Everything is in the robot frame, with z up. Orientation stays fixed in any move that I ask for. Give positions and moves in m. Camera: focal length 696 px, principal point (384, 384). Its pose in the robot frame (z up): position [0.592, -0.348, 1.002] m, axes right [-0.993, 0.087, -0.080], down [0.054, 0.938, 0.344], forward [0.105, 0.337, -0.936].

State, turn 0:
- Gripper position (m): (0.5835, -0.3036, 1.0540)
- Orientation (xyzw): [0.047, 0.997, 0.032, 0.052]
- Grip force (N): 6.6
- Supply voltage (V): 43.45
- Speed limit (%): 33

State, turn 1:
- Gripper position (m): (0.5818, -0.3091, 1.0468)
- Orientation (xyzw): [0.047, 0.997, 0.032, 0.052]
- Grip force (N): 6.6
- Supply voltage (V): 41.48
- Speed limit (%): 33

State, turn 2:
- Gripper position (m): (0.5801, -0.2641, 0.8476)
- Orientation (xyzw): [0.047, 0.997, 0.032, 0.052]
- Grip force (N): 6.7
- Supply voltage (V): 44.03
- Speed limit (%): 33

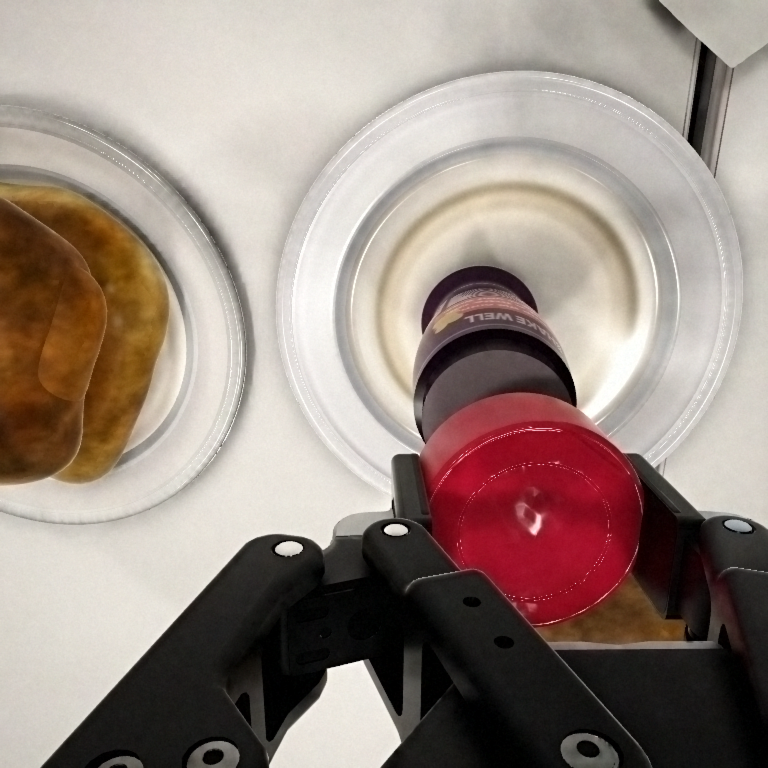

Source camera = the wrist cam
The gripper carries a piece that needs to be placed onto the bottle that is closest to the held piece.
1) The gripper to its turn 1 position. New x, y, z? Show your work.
Now at (0.5801, -0.2641, 0.8476)
Move by (0.0017, -0.0450, 0.1992)
x: 0.5801 + 0.0017 = 0.5818
y: -0.2641 - 0.0450 = -0.3091
z: 0.8476 + 0.1992 = 1.0468
So: (0.5818, -0.3091, 1.0468)

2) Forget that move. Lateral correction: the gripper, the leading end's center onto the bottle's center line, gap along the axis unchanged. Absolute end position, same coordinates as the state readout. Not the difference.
(0.5818, -0.2689, 0.8476)

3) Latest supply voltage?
44.03 V
